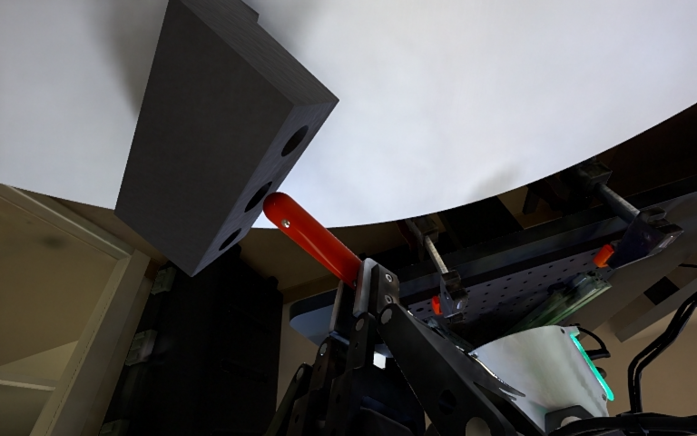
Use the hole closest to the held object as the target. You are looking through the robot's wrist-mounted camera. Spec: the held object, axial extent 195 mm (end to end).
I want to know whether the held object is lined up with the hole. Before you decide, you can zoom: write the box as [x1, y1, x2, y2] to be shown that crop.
[210, 130, 360, 280]
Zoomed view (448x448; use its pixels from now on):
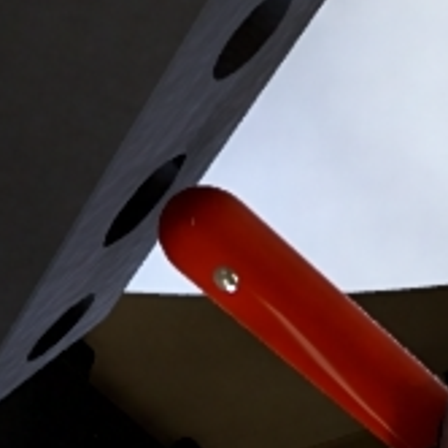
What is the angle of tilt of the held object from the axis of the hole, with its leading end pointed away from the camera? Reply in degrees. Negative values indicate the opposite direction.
0
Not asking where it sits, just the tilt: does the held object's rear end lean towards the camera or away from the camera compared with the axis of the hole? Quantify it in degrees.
0 degrees
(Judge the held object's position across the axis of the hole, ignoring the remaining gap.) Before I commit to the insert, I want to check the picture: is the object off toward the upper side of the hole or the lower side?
It's off toward the upper side in the picture.
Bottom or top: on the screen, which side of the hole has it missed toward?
top
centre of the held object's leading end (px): (169, 200)
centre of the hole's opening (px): (144, 200)
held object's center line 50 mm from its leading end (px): (373, 378)
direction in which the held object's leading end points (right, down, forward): [-0.75, -0.66, -0.09]
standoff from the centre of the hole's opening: 3 mm
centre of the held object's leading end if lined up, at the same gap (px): (156, 211)
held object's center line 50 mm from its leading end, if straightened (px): (373, 378)
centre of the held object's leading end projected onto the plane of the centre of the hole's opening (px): (157, 190)
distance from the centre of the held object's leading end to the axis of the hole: 3 mm
